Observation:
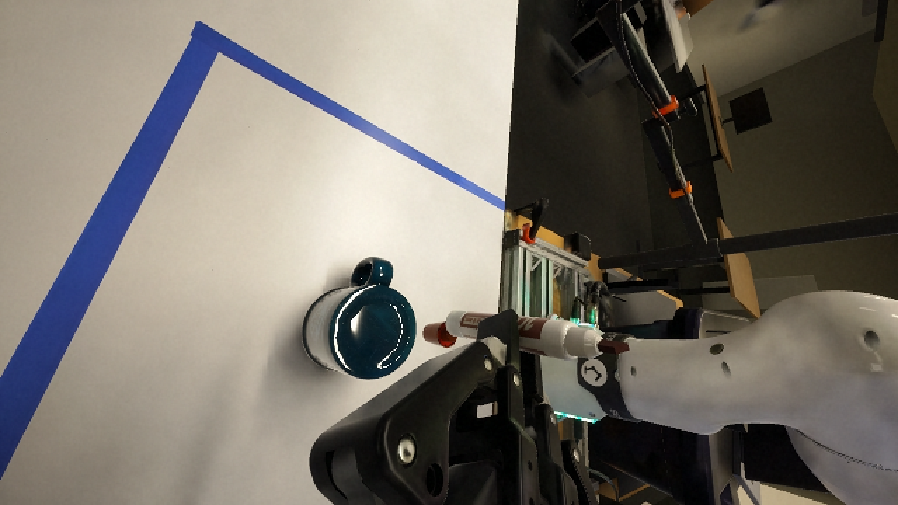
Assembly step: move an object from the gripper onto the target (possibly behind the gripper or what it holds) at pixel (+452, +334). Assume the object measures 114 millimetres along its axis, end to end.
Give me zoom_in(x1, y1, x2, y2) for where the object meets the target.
zoom_in(400, 240, 550, 390)
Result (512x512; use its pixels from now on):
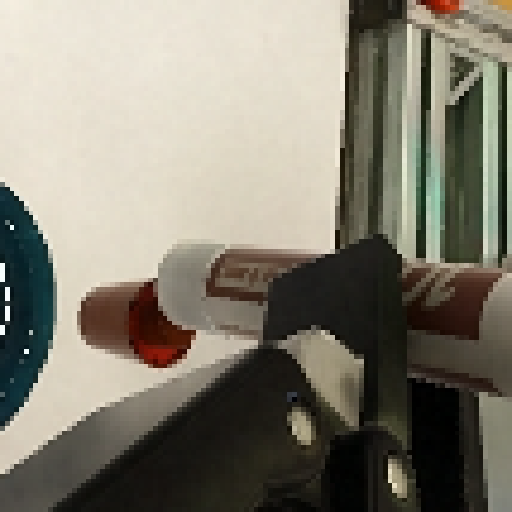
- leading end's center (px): [191, 283]
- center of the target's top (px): [179, 323]
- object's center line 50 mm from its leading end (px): [362, 309]
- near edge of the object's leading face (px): [155, 280]
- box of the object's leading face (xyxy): [154, 239, 226, 328]
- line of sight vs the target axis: 39°
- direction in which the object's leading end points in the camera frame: [-0.54, 0.12, 0.83]
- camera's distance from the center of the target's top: 21.1 cm
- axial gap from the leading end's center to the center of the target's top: 3.1 mm
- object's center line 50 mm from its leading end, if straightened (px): [381, 288]
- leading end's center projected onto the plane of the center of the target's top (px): [182, 283]
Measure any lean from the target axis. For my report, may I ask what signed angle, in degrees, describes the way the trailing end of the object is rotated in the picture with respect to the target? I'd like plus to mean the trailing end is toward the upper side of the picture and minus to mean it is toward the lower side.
-4°
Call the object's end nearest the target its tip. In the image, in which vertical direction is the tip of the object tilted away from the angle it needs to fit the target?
Up
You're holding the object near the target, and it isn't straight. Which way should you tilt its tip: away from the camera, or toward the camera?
toward
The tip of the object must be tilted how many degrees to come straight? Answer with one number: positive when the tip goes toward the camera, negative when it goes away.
+5°
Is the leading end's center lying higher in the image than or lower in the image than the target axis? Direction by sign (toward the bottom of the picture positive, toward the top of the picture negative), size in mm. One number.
-8.3
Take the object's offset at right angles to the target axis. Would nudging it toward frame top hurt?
Yes
